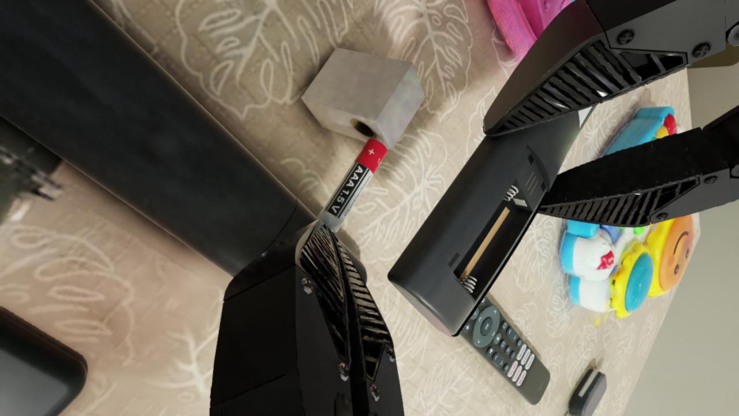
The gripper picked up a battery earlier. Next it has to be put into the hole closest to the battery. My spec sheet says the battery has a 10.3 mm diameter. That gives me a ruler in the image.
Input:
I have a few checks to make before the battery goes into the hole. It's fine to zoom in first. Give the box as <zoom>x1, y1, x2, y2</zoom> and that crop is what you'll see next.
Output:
<zoom>310, 100, 450, 240</zoom>
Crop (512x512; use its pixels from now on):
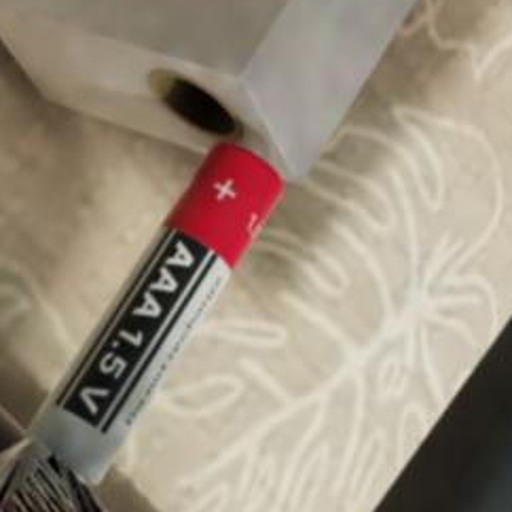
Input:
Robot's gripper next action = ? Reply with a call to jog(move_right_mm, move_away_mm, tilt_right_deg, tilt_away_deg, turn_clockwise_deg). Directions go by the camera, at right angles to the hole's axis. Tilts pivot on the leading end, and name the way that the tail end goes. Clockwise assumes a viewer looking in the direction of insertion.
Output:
jog(-9.5, 3.5, 0, 0, 0)
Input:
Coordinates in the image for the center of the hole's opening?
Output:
(195, 105)
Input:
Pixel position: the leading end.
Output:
(253, 158)
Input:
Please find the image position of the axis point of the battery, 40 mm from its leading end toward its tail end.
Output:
(77, 433)
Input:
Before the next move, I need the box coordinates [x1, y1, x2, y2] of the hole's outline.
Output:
[156, 75, 235, 134]
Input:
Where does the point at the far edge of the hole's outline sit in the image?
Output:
(187, 120)
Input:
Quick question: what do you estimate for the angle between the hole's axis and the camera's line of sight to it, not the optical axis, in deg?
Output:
68°
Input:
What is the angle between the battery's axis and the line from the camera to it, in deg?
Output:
69°
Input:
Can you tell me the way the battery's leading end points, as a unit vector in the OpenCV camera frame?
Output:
[0.51, -0.83, 0.22]
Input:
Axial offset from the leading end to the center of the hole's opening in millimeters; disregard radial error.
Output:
2.9 mm
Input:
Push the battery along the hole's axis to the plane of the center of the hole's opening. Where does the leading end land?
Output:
(265, 139)
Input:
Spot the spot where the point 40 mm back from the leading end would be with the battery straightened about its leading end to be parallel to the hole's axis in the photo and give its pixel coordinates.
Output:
(79, 434)
